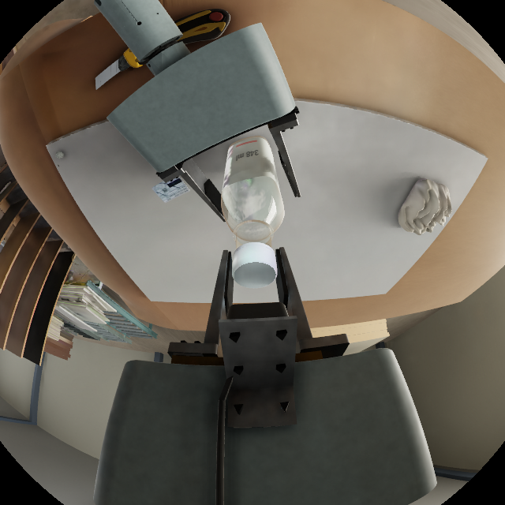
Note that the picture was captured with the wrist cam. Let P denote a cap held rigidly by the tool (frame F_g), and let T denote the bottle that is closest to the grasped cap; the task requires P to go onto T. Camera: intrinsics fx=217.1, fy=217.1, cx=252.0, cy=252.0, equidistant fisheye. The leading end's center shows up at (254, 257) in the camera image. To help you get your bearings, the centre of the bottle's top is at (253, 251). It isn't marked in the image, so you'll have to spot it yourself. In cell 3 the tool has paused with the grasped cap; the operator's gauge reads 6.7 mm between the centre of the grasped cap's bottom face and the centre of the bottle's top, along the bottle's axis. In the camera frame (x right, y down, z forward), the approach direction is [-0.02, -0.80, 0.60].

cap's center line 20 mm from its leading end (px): (254, 275)
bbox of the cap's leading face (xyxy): [232, 242, 275, 271]
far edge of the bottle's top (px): (254, 262)
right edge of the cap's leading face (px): (275, 256)
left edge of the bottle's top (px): (235, 252)
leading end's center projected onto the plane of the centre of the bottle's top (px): (253, 251)
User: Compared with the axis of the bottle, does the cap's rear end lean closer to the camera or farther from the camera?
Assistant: closer
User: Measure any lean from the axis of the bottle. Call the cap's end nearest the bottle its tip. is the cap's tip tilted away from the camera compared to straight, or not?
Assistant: yes
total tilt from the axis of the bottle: 8°
